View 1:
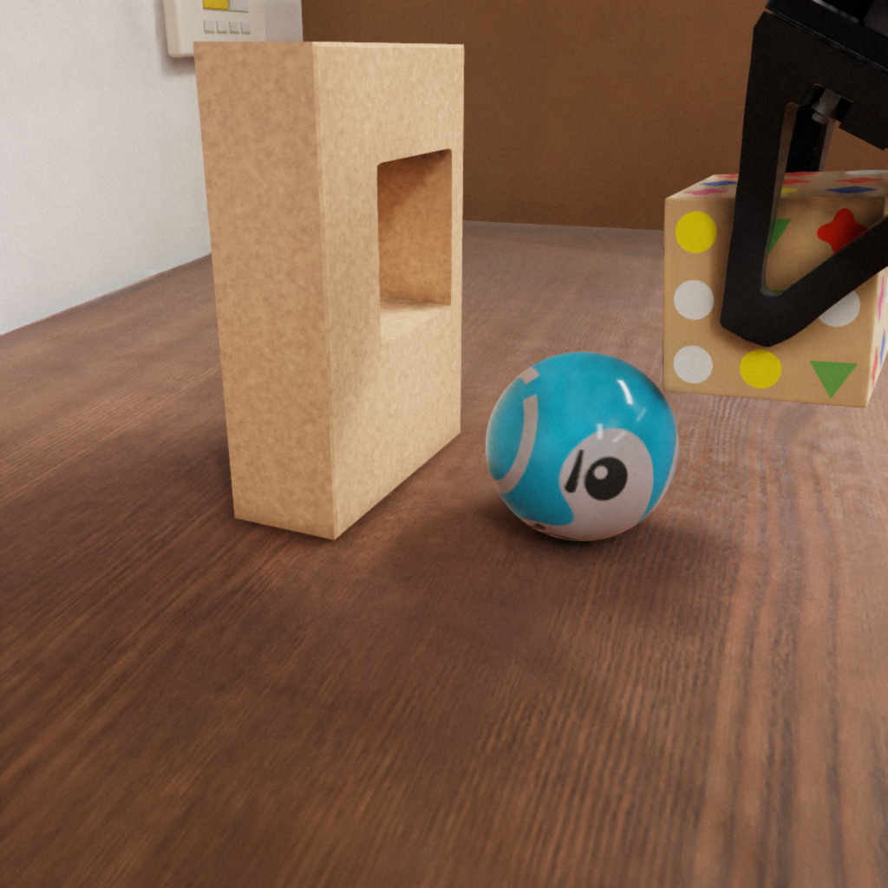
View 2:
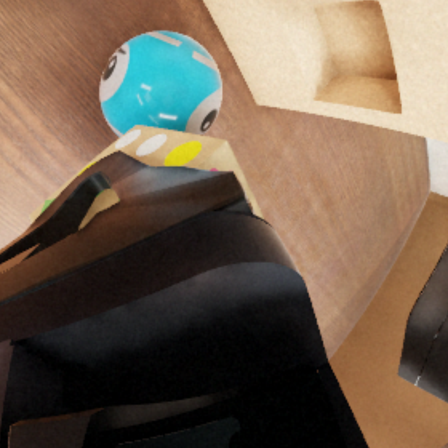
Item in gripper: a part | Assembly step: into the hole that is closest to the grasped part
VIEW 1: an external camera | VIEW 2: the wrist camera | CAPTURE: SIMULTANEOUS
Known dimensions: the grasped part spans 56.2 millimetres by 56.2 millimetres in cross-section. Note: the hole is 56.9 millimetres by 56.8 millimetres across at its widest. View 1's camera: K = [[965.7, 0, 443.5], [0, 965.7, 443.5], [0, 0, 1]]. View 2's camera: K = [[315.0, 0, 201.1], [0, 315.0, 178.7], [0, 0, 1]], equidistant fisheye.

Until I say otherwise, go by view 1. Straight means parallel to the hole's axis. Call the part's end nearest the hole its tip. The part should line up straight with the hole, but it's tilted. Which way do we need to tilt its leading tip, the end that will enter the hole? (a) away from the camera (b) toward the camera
b
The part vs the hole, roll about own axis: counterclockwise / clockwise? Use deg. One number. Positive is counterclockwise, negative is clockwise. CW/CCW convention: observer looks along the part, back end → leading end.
1
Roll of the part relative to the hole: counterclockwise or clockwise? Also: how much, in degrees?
counterclockwise, 1°
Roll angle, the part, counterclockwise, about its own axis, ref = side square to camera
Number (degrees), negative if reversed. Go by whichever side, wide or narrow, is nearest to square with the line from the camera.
12
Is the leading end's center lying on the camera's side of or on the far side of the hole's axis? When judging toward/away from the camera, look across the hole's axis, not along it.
far side
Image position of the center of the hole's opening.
(417, 243)
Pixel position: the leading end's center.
(686, 278)
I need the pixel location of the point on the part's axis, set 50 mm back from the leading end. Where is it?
(863, 282)
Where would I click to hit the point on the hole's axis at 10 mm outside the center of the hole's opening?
(445, 245)
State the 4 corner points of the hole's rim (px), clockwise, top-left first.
(376, 163), (452, 147), (451, 307), (380, 346)
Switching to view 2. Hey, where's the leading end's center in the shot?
(208, 189)
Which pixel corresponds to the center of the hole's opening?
(340, 58)
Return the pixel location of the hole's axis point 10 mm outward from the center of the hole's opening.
(330, 68)
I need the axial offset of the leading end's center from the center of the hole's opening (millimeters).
89.3 mm
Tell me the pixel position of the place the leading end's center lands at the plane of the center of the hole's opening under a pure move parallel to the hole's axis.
(334, 63)
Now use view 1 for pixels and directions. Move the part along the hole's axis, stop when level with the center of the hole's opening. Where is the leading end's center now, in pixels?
(421, 254)
